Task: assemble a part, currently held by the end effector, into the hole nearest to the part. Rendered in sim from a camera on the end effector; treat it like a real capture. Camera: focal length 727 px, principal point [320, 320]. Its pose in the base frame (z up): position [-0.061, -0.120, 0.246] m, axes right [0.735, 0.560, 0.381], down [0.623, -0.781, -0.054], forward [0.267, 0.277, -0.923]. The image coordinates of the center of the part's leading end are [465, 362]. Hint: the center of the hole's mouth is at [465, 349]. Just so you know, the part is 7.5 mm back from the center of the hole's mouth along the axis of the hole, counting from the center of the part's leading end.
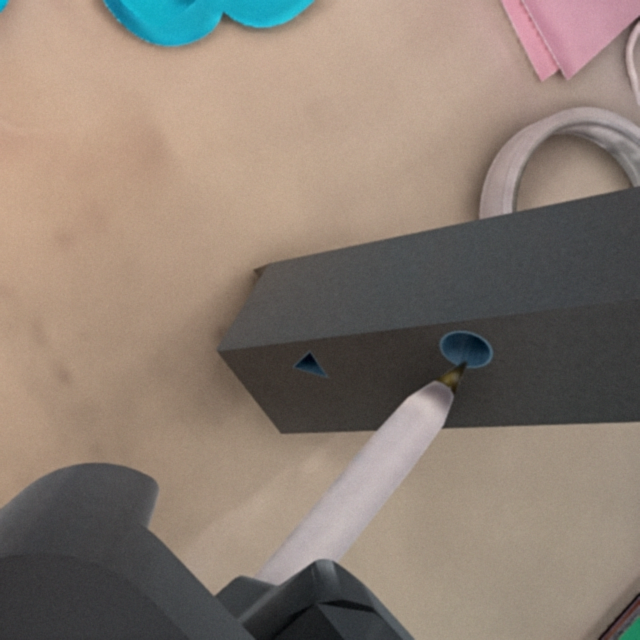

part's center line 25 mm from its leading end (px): [403, 438]
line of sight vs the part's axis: 57 deg
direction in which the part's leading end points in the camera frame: [0.63, -0.63, 0.46]
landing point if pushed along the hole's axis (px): [472, 339]
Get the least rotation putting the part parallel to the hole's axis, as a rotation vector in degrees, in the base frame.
[-15, 5, 10]
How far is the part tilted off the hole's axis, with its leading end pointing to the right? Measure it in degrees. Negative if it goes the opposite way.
18
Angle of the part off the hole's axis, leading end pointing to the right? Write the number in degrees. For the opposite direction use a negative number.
18
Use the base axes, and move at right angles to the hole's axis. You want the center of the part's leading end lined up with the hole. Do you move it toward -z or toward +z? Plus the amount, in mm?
3.6 mm -z
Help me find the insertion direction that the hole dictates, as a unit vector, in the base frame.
[0.00, 0.91, -0.42]
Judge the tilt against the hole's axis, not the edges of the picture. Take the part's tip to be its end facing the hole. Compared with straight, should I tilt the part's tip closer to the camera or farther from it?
Farther from the camera.
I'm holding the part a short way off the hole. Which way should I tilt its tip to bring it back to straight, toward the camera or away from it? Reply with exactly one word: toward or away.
away
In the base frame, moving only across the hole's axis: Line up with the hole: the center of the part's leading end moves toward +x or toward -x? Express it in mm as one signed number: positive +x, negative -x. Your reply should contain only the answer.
1.8
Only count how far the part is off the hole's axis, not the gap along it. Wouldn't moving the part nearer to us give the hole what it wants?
No
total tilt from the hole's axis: 19 deg
